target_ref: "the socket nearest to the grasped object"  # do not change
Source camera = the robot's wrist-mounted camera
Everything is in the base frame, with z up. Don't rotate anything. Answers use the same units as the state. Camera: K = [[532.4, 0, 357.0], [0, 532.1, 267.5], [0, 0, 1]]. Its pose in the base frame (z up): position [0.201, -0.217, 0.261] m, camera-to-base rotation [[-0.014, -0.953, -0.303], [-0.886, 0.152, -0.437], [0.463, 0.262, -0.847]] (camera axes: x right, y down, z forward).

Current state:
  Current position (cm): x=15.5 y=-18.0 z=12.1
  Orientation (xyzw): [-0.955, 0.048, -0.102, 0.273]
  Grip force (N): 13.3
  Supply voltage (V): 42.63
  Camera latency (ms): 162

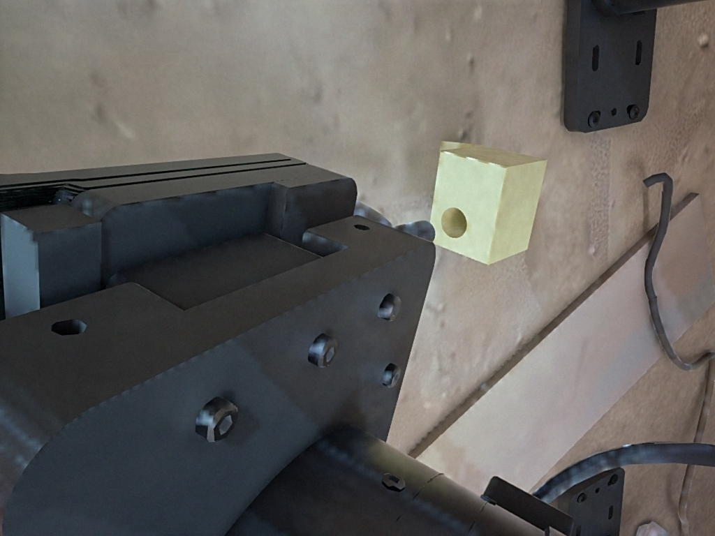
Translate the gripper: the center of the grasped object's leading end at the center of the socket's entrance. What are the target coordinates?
x=15.6 y=-20.1 z=11.4
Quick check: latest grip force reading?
13.3 N
